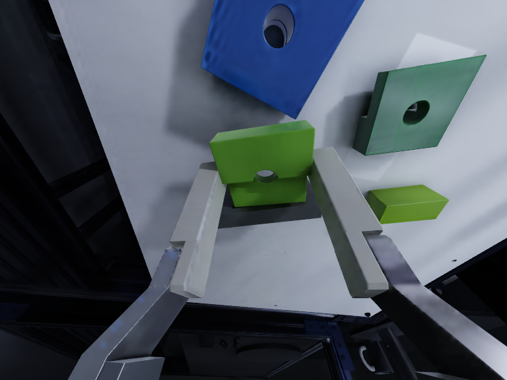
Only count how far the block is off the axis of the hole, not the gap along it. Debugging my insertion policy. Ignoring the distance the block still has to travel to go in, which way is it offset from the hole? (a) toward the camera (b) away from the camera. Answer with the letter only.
a
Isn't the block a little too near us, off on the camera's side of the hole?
Yes
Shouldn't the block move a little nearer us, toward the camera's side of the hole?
No
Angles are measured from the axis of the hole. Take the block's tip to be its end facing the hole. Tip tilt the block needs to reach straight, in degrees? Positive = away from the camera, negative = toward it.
-2.1°
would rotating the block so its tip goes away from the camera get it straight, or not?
no
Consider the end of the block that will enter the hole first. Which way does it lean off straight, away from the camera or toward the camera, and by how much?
Away from the camera, 2.1°
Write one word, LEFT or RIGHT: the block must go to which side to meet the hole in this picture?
LEFT
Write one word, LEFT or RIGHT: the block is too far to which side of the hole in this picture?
RIGHT
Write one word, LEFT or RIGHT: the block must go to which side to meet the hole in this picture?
LEFT
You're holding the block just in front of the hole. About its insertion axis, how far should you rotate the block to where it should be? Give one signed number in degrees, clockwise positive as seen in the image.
-3.2°
